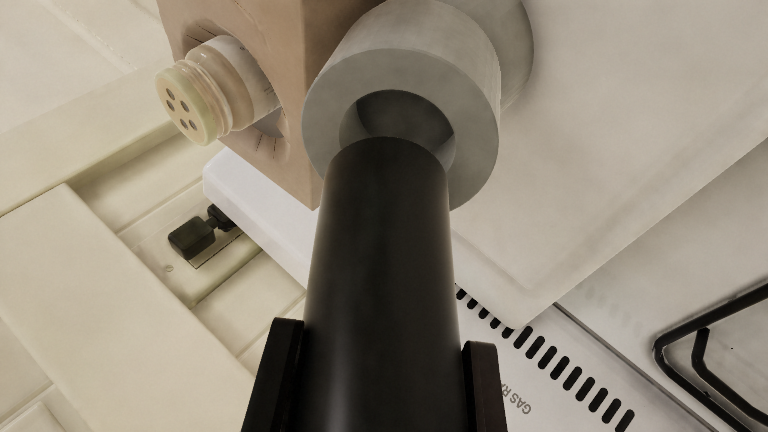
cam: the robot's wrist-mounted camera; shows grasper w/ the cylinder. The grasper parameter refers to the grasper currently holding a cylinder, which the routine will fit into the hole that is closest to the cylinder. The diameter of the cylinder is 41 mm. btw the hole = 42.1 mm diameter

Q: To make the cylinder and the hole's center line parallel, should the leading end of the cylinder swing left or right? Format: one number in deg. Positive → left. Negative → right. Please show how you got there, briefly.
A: Leading end at (385, 186)
50 mm back along its center line: (379, 310)
If it were straight, that would be at (348, 303)
The difference has a component of 31.4 px right
At about 3.88 px/mm, that's 31.4 / 3.88 = 8.1 mm
Its rear end leans asin(8.1 / 50) = 9° that way, so its leading end points left
Answer: -9
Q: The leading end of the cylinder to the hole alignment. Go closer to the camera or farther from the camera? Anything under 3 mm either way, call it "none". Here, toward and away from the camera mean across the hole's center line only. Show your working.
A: Leading end at (385, 186), hole at (396, 144)
Gap along the axis ≈ 18.8 mm
Pushed straight in, it lands at (395, 155)
Its miss has a component of 10.7 px farther from the camera
Scale that way ≈ 2.32 px/mm
Offset = 10.7 / 2.32 = 4.6 mm
Answer: Closer
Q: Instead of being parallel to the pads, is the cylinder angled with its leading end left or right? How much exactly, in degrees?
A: Left, 1°
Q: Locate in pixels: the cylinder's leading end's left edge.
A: (324, 173)
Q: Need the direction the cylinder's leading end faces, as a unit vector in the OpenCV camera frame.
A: [0.03, -0.68, 0.73]
